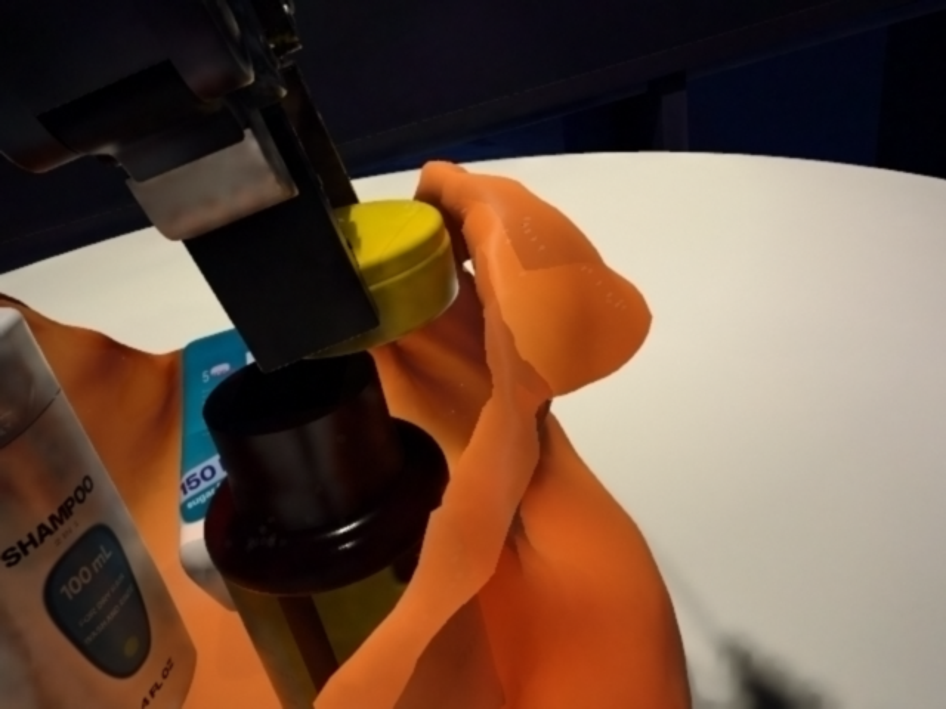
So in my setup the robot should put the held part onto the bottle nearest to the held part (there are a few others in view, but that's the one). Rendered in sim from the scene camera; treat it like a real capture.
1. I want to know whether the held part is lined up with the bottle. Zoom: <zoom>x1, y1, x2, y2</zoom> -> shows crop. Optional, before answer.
<zoom>40, 120, 600, 680</zoom>
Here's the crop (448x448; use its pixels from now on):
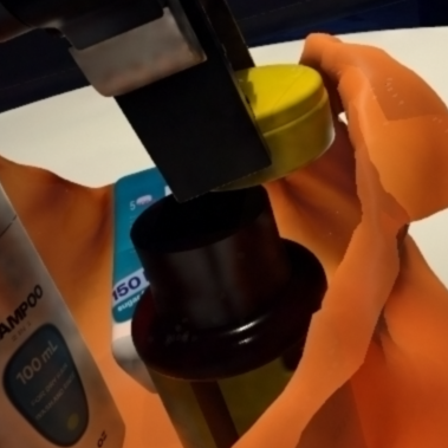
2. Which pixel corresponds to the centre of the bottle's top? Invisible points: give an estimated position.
[200, 212]
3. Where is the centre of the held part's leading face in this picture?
[254, 149]
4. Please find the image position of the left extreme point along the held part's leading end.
[174, 174]
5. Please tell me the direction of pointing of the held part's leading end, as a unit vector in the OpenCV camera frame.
[0.20, 0.86, 0.47]
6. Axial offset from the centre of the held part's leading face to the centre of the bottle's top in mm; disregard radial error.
8.1 mm
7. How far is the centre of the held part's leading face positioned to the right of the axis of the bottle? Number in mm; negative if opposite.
16.7
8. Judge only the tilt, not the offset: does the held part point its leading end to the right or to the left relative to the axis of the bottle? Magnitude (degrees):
Right, 1°
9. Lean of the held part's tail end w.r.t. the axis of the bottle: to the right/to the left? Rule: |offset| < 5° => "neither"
neither
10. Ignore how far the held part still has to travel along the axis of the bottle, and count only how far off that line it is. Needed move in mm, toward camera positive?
7.8 mm
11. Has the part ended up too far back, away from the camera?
Yes
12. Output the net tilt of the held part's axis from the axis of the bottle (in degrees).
1°
